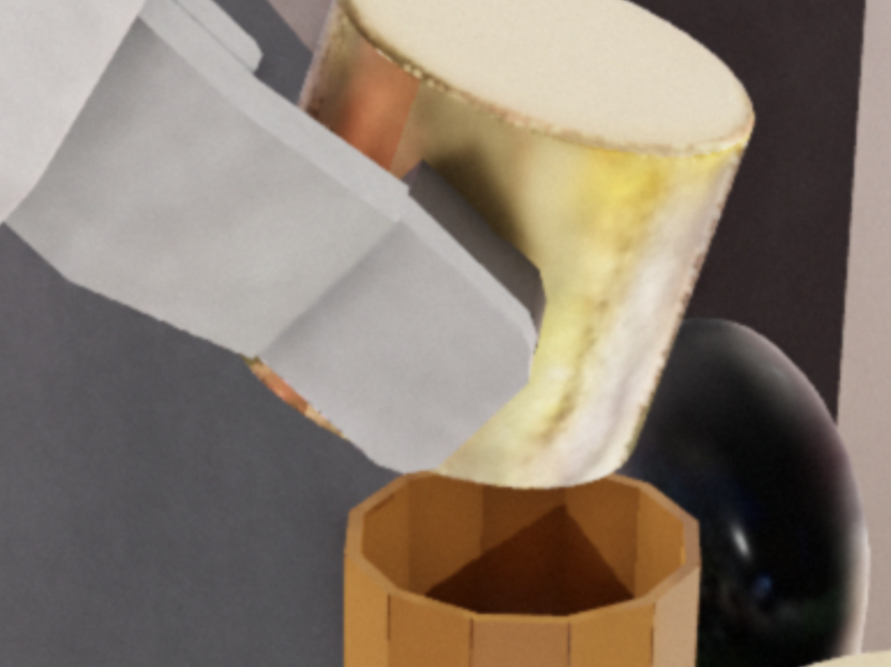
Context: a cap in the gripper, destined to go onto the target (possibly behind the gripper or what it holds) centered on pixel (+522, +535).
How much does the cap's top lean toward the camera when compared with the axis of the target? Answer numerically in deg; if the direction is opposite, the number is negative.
1
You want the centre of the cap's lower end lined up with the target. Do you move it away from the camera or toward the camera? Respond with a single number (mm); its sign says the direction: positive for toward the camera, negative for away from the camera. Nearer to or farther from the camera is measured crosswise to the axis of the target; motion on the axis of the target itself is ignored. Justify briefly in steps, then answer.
Leading end at [432, 374], target at [522, 535]
Gap along the axis ≈ 16.2 mm
Pushed straight on, it lands at [429, 529]
Its miss has a component of 4.2 px away from the camera
Scale that way ≈ 4.78 px/mm
Offset = 4.2 / 4.78 = 0.9 mm
Final answer: 0.9
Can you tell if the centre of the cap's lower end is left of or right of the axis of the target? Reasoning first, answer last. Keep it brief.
Leading end at [432, 374], target at [522, 535]
Gap along the axis ≈ 16.2 mm
Pushed straight on, it lands at [429, 529]
Its miss has a component of 93.0 px left
Scale that way ≈ 10.56 px/mm
Offset = 93.0 / 10.56 = 8.8 mm
Final answer: left
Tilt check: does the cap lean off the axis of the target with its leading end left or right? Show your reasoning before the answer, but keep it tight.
Leading end at [432, 374]
30 mm back along its center line: [533, 87]
If it were straight, that would be at [437, 69]
The difference has a component of 96.7 px right
At about 11.17 px/mm, that's 96.7 / 11.17 = 8.7 mm
Its top leans asin(8.7 / 30) = 17° that way, so its leading end points left
Final answer: left
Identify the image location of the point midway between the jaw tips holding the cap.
[530, 283]
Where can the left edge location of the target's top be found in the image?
[341, 531]
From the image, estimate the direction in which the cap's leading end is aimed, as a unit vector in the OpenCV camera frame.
[-0.29, 0.84, 0.45]
